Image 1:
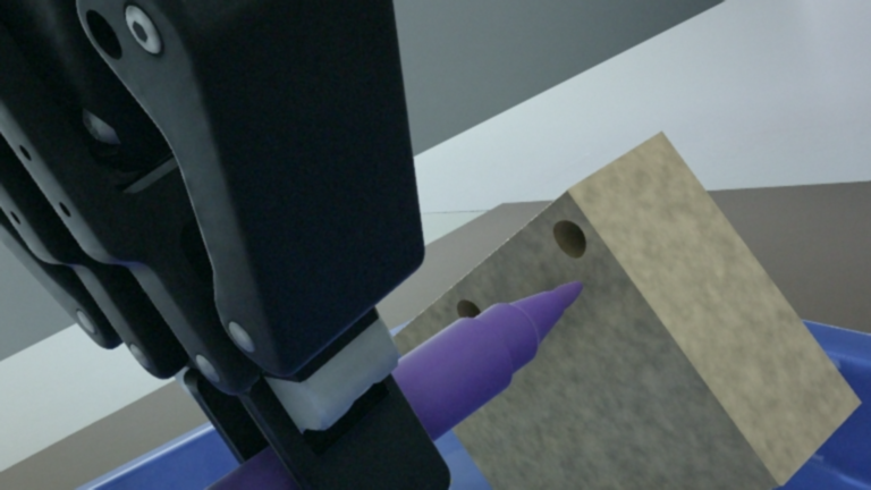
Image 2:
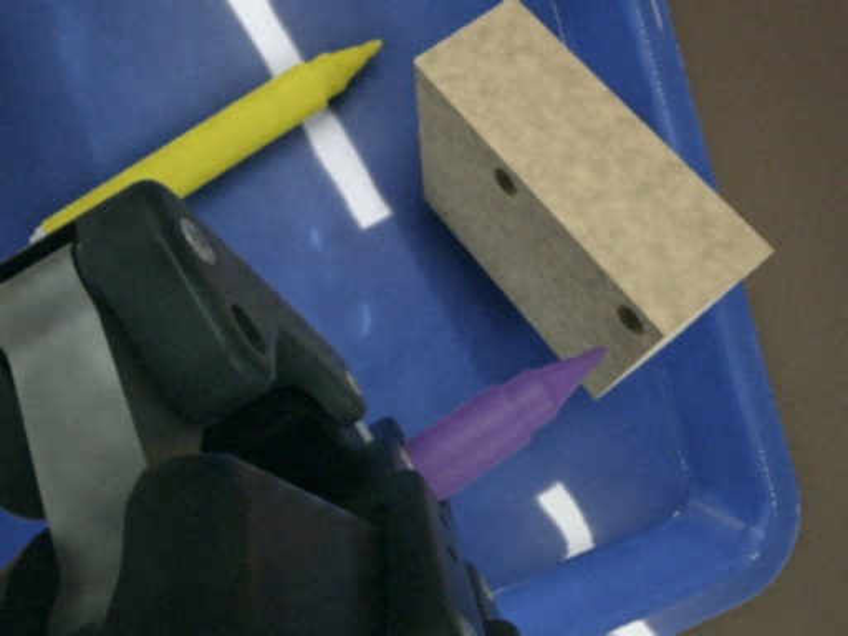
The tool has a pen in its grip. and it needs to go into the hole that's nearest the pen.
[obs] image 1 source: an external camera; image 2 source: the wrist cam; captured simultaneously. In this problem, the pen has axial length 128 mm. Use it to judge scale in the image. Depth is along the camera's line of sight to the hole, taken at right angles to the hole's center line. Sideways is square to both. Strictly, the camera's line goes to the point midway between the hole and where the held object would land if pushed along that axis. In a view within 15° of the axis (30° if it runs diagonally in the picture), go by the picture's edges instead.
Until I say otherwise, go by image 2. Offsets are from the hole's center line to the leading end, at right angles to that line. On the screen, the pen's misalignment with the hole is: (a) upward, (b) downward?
(b) downward
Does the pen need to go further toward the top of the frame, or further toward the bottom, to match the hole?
Further toward the top
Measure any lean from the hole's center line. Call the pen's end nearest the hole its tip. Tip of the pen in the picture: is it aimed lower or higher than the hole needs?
lower
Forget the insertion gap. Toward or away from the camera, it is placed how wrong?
Too far away from the camera
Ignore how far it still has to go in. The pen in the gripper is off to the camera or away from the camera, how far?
Away from the camera, 8.8 mm.
